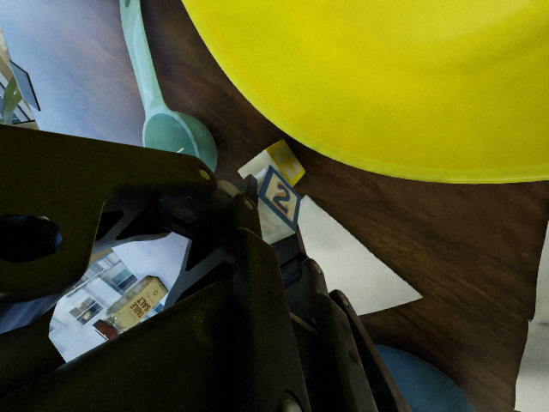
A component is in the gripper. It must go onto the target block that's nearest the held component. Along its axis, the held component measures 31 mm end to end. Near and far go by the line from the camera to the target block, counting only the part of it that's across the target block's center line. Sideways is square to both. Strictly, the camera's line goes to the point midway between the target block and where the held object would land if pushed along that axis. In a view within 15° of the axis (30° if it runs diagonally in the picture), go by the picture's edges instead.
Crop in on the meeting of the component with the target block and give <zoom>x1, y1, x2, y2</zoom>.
<zoom>210, 90, 350, 230</zoom>
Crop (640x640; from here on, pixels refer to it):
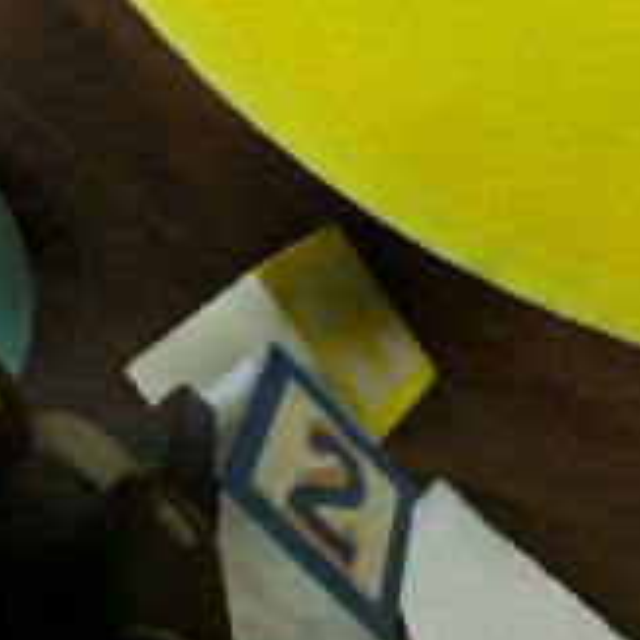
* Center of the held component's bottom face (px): (271,469)
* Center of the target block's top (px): (243,407)
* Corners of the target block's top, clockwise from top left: (120,370), (251,266), (378,448), (237,525)
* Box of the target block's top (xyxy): [120, 266, 378, 525]
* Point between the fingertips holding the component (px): (237,536)
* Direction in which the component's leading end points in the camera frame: [0.20, -0.64, 0.74]
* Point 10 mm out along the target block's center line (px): (209,437)
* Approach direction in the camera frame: [0.42, -0.50, 0.76]
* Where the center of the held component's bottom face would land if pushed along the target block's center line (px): (289,451)

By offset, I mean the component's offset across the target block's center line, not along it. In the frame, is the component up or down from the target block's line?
It's down from the line in the frame.

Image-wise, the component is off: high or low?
Low

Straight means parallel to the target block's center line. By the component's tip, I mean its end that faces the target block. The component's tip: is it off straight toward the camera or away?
Away, by 3°.

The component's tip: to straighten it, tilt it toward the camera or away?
Toward, by 3°.

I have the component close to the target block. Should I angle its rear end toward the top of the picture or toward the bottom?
Top

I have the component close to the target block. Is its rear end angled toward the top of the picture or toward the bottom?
Bottom

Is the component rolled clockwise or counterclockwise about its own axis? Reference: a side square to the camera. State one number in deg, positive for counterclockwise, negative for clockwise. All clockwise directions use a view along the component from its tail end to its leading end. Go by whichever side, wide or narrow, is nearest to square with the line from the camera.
-29
